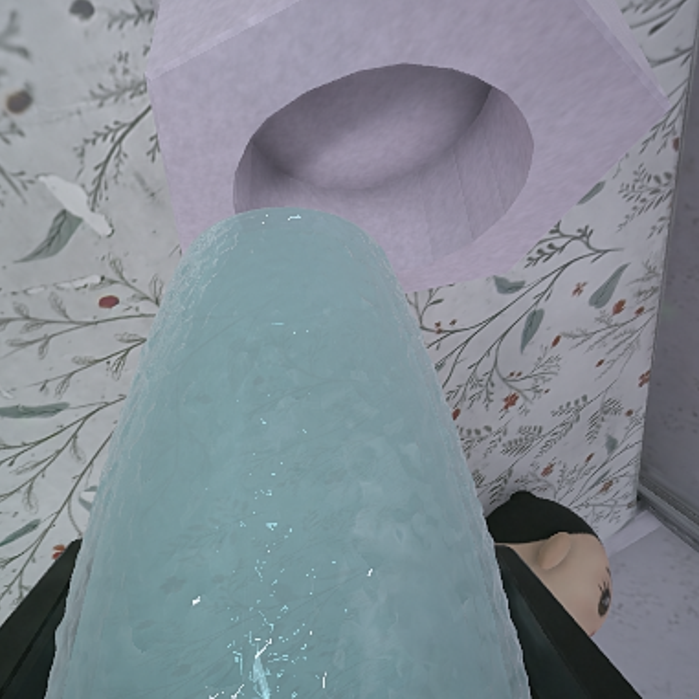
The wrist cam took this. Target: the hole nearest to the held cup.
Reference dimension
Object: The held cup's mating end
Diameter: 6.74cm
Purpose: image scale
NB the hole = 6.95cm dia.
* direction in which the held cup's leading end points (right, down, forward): [0.02, -0.89, 0.45]
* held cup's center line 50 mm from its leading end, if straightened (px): (281, 473)
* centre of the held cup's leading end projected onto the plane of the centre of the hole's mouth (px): (283, 231)
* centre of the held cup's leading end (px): (282, 274)
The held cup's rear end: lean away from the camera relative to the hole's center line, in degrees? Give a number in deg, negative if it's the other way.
-1.5
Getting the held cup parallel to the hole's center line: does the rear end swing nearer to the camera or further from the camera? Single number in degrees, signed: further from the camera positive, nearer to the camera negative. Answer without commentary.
1.5
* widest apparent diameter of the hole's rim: 305 px
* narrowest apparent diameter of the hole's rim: 203 px
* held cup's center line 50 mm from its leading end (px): (283, 472)
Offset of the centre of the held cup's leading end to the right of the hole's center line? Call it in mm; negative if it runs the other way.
-23.4
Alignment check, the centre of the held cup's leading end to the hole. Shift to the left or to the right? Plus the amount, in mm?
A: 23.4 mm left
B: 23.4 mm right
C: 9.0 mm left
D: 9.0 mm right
B
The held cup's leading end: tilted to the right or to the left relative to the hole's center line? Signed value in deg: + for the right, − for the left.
-0.6
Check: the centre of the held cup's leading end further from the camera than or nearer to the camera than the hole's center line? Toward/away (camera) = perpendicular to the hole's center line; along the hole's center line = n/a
further
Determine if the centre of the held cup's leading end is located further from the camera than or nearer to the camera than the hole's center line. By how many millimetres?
further, 9.3 mm
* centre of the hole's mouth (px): (372, 200)
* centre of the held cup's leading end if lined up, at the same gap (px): (377, 246)
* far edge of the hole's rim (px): (365, 276)
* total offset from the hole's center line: 25.2 mm
